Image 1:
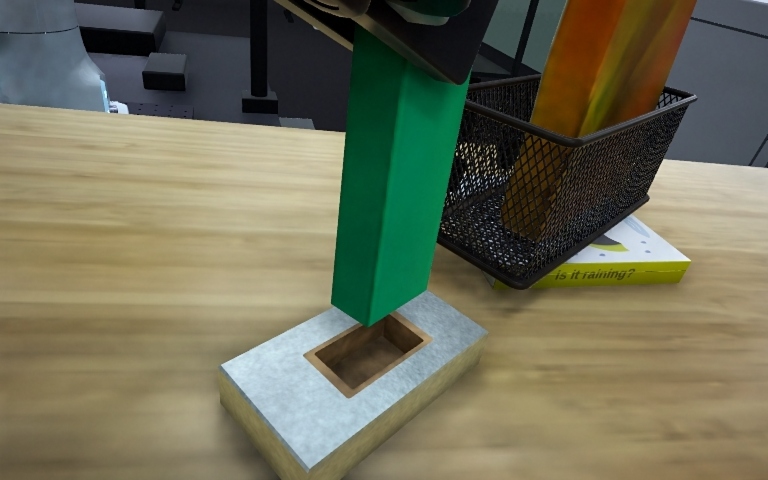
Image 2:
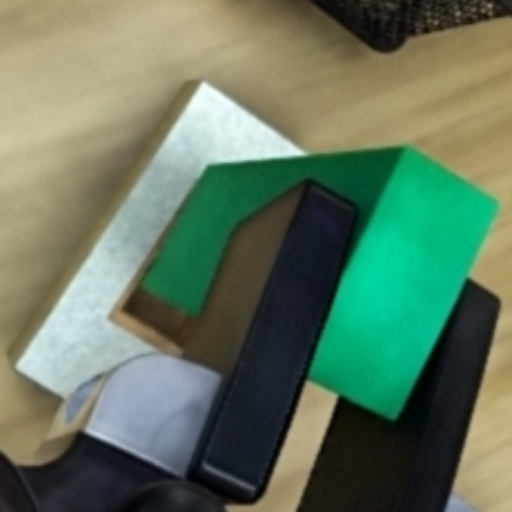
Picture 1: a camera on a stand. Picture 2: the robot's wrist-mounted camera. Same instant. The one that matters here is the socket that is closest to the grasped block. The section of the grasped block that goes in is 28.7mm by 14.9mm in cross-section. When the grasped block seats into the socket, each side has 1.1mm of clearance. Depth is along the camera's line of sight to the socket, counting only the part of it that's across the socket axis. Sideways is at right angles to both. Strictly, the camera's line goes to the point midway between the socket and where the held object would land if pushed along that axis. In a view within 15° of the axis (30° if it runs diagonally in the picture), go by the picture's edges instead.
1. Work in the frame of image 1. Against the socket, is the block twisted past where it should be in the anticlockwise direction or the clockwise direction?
anticlockwise
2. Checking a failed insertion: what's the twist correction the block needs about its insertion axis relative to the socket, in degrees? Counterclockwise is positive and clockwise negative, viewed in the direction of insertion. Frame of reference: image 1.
-4°
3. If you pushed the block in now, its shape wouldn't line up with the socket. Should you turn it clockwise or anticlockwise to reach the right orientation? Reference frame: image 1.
Turn it clockwise.
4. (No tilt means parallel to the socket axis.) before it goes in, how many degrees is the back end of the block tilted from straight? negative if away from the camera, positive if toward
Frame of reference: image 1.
-4°
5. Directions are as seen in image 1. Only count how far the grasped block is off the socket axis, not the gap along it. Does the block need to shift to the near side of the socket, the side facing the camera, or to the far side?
near
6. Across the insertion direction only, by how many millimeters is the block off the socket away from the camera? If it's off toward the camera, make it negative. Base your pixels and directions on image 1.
+8.4 mm
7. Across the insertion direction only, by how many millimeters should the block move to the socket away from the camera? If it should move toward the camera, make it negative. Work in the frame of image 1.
-8.4 mm
